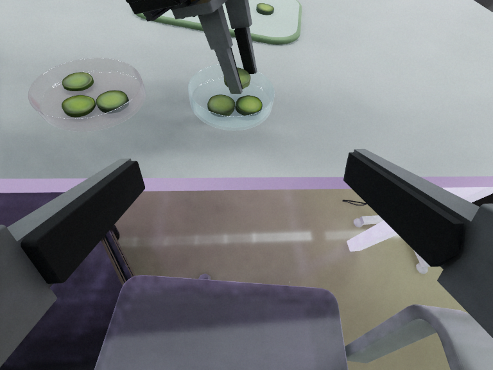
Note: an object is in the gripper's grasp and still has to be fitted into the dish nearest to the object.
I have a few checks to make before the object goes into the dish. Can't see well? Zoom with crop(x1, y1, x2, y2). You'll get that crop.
crop(140, 10, 320, 190)
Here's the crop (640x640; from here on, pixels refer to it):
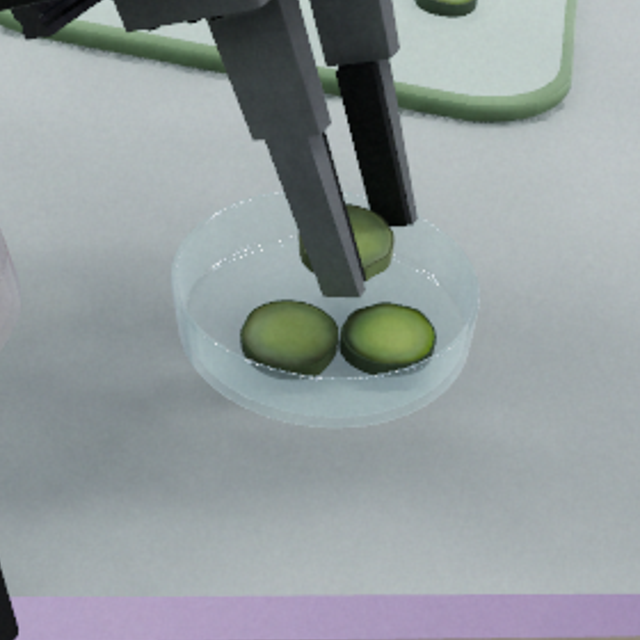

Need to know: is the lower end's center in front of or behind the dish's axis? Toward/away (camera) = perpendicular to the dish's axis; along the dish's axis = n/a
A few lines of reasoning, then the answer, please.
Lower end at (348, 250), dish at (328, 274)
Gap along the axis ≈ 2.3 mm
Pushed straight in, it lands at (347, 257)
Its miss has a component of 19.2 px away from the viewer
Scale that way ≈ 1.88 px/mm
Offset = 19.2 / 1.88 = 10.2 mm
=> Behind

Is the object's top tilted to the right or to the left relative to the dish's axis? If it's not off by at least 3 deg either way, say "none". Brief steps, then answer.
Lower end at (348, 250)
10 mm back along its center line: (349, 221)
If it were straight, that would be at (349, 220)
The difference has a component of 0.7 px to the left
At about 3.22 px/mm, that's 0.7 / 3.22 = 0.2 mm
Its top leans asin(0.2 / 10) = 1° that way, so its lower end points to the right
=> none

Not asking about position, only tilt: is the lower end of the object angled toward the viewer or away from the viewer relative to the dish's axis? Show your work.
Lower end at (348, 250)
10 mm back along its center line: (349, 221)
If it were straight, that would be at (349, 220)
The difference has a component of 1.1 px toward the viewer
At about 1.84 px/mm, that's 1.1 / 1.84 = 0.6 mm
Its top leans asin(0.6 / 10) = 3° that way, so its lower end points away from the viewer
=> Away

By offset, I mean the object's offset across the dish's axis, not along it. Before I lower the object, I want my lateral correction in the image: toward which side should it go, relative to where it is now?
The left.

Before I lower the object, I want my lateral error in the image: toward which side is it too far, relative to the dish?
The right.
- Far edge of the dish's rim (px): (333, 192)
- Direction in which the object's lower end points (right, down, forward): [-0.07, 0.46, 0.88]
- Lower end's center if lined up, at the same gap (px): (328, 268)
